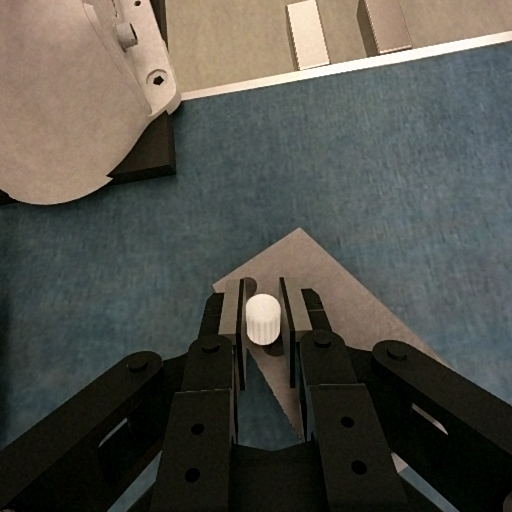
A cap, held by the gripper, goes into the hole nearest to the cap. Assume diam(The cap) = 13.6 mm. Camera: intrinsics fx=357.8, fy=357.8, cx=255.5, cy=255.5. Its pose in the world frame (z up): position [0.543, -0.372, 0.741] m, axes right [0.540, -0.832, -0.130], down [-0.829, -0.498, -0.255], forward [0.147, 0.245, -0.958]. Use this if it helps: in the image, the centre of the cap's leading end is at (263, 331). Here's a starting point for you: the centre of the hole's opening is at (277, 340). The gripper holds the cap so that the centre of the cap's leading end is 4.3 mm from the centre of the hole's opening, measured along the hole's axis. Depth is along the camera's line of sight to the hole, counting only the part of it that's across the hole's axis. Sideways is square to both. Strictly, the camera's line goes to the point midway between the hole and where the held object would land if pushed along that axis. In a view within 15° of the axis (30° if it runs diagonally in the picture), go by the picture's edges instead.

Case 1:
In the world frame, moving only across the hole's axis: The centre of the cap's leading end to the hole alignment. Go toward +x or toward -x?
+x
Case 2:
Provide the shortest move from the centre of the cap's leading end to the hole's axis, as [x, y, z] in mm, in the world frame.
[1.3, -5.0, 2.2]
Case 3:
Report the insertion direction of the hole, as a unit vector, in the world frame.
[-0.24, -0.45, -0.86]
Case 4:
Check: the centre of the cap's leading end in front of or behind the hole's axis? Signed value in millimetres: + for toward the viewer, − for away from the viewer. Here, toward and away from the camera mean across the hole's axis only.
-5
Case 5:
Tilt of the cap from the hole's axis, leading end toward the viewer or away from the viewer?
away
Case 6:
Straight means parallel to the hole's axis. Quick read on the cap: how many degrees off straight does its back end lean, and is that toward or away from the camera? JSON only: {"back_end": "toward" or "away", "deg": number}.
{"back_end": "toward", "deg": 10}
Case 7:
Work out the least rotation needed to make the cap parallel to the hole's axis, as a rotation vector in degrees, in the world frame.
[-14, -10, 9]
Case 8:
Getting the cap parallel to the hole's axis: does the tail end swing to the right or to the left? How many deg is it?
17° left
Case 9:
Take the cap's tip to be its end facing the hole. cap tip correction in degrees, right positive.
17
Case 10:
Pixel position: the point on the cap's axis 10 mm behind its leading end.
(262, 318)
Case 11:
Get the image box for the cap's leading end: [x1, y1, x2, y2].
[247, 317, 279, 346]
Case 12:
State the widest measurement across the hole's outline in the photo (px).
35
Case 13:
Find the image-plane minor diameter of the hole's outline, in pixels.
30
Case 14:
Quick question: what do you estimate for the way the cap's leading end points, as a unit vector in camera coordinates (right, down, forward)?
[0.03, 0.67, 0.74]
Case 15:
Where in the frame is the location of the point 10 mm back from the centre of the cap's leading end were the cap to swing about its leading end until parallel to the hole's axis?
(254, 319)
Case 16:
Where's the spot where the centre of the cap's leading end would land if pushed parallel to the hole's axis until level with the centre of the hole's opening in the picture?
(266, 336)
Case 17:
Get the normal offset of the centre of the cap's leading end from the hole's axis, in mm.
6
